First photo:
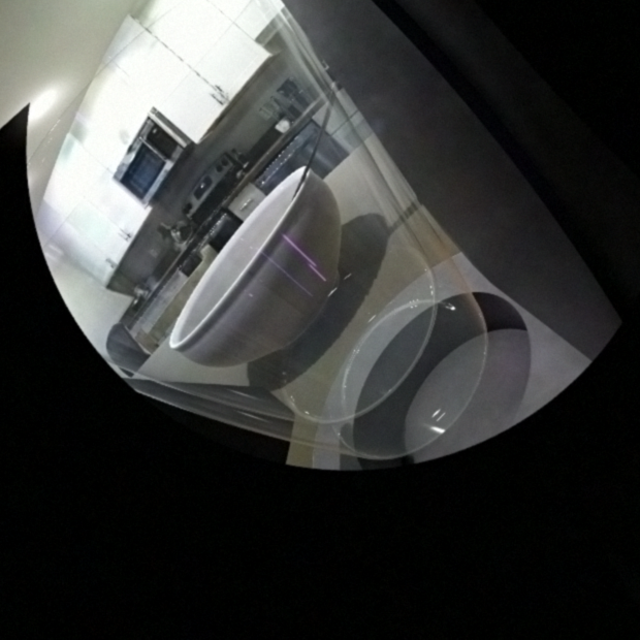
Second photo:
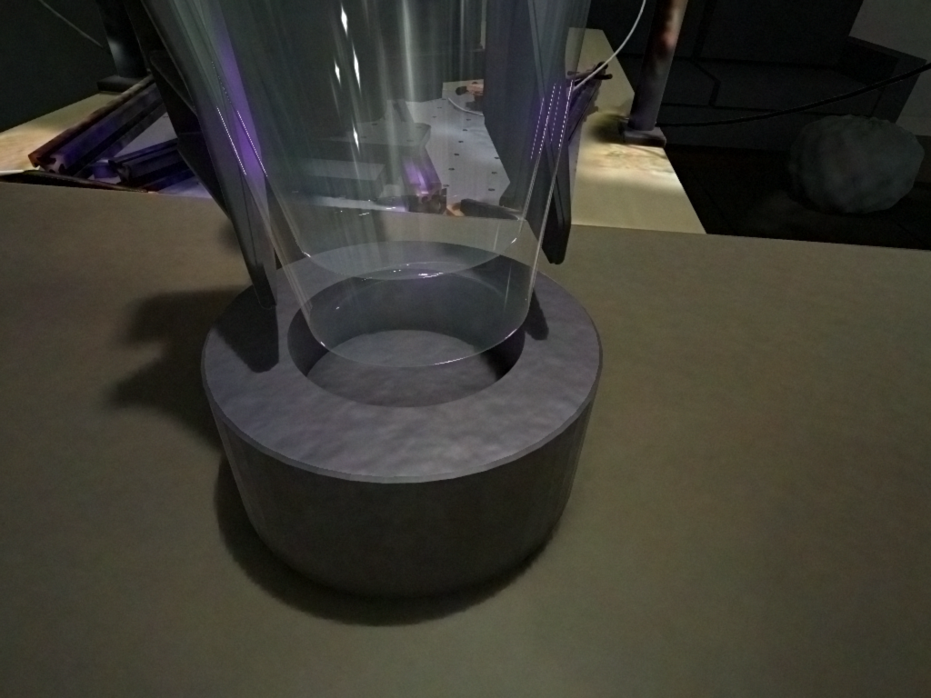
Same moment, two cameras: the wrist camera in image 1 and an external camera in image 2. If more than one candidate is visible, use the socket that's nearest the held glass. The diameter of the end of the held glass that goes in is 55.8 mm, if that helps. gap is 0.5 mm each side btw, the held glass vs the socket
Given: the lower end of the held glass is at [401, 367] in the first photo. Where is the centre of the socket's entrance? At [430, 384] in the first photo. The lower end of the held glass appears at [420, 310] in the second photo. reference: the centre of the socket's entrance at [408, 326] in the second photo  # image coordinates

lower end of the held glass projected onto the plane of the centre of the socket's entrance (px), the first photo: [420, 379]
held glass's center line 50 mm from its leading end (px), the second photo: [395, 66]
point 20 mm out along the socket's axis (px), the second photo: [406, 252]
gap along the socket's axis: 7 mm
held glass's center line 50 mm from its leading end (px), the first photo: [246, 247]
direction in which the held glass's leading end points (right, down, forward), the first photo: [0.62, 0.61, 0.50]
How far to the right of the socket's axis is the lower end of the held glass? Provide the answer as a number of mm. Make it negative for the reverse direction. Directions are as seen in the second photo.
+3
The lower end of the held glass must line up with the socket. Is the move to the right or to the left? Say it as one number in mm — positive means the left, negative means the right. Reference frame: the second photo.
+3
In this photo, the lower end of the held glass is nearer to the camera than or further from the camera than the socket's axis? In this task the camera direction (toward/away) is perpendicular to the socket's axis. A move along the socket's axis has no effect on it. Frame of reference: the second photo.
nearer
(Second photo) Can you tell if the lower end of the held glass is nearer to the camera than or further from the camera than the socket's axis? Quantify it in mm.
nearer, 4 mm
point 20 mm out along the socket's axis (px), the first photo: [375, 346]
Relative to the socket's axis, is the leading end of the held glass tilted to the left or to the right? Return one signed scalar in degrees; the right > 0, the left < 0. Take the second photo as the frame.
+4.6
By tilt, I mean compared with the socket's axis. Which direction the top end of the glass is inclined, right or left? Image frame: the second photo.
It is inclined to the left.
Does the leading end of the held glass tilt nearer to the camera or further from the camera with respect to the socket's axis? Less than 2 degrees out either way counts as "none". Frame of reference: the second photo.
nearer
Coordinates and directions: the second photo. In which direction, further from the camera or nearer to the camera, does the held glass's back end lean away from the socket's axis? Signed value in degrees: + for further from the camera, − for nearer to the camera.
+6.4
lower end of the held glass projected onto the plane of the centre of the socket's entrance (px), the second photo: [420, 335]
